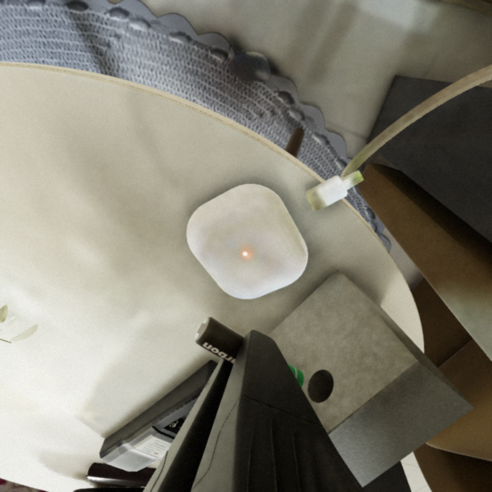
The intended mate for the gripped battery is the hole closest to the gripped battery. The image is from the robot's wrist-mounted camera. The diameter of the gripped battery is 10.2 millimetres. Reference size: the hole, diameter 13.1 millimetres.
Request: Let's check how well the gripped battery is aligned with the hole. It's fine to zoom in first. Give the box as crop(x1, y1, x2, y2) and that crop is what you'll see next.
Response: crop(180, 300, 350, 470)
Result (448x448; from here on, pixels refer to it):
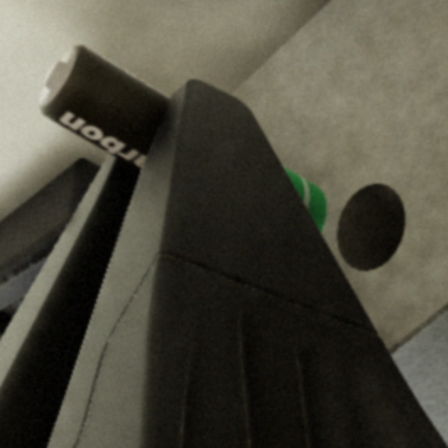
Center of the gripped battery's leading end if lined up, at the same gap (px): [315, 191]
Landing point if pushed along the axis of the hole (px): [361, 256]
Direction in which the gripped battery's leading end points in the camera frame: [0.79, 0.56, 0.24]
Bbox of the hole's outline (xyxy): [337, 183, 405, 270]
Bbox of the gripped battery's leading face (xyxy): [282, 187, 330, 258]
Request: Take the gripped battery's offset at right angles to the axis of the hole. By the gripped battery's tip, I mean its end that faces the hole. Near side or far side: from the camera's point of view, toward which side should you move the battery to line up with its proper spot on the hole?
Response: Far side
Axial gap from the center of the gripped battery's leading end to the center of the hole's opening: 12 mm
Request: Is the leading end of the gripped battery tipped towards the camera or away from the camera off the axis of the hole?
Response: Towards
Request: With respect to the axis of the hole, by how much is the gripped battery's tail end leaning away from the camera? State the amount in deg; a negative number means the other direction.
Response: 6.8
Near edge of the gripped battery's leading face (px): [324, 234]
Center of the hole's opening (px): [370, 225]
